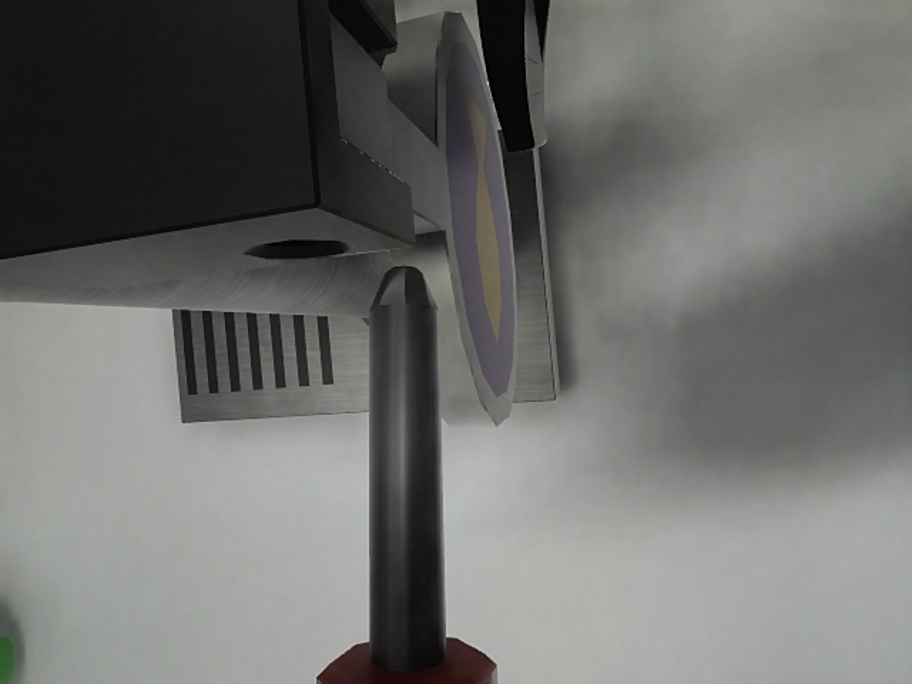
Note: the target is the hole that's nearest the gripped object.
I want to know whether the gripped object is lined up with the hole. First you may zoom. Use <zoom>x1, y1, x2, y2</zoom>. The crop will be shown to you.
<zoom>50, 170, 550, 670</zoom>
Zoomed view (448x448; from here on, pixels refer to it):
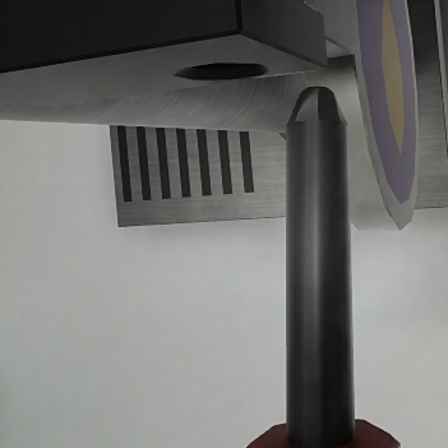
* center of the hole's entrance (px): (223, 68)
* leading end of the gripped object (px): (317, 89)
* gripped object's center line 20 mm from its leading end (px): (319, 284)
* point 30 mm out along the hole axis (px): (250, 366)
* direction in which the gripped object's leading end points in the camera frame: [-0.03, -0.98, 0.17]
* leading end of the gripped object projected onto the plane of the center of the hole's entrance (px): (314, 65)
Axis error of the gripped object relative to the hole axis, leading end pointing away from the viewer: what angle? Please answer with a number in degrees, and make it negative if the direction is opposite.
9
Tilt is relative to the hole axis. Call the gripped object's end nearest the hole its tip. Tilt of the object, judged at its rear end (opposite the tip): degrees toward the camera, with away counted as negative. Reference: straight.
9°
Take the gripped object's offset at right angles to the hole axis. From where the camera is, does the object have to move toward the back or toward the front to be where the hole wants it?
front
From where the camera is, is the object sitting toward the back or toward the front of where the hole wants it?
back
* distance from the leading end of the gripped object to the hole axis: 9 mm
